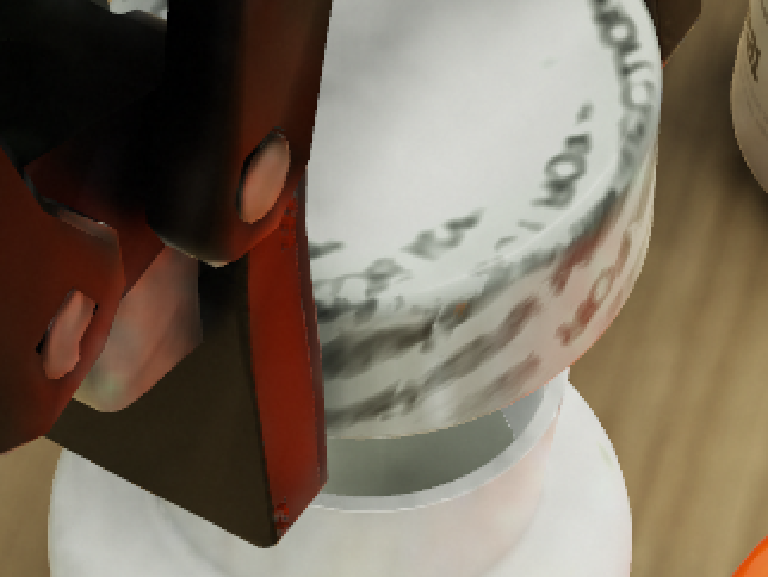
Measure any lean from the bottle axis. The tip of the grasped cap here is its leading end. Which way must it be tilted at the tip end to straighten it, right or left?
left
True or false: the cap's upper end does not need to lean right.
false
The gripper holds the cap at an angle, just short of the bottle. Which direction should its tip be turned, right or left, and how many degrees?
Left, 7 degrees
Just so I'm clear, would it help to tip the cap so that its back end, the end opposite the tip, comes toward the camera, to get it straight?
No
